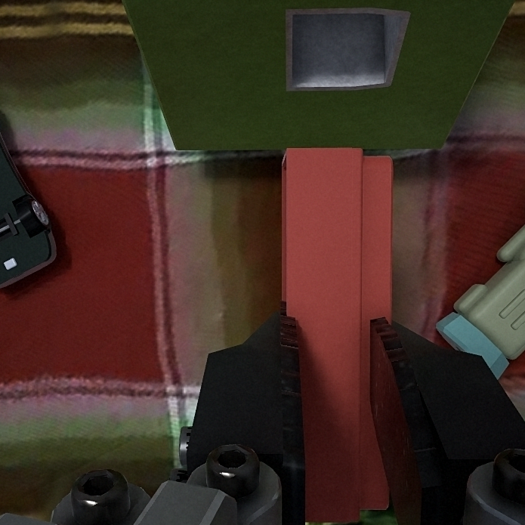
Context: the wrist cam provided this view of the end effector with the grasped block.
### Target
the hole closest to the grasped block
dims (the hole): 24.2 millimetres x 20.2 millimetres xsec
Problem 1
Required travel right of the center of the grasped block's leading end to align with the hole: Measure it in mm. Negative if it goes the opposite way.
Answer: 2.0
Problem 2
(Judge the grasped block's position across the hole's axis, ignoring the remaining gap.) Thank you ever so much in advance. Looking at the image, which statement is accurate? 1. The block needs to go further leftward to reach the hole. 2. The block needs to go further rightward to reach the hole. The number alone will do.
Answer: 2
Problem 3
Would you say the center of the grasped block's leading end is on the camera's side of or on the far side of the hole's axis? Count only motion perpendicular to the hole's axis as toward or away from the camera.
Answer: camera's side
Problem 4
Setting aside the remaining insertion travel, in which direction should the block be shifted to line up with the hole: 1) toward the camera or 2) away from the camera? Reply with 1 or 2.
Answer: 2
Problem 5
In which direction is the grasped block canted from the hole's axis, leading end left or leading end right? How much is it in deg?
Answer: right, 1 degree
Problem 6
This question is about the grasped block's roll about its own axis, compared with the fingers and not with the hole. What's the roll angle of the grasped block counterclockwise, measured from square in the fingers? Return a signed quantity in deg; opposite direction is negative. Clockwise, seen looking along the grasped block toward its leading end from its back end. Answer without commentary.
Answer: -2
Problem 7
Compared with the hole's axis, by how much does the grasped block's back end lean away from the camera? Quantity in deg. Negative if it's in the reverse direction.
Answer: 19
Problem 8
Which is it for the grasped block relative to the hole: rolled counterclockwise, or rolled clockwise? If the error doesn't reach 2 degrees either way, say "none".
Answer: clockwise
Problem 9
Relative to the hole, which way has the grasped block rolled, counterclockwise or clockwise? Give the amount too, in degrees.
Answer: clockwise, 3 degrees
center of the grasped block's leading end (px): (333, 155)
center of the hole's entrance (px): (342, 53)
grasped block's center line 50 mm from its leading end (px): (331, 414)
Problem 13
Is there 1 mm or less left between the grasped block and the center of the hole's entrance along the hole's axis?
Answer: no
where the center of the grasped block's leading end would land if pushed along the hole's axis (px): (332, 49)
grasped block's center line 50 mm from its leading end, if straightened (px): (335, 424)
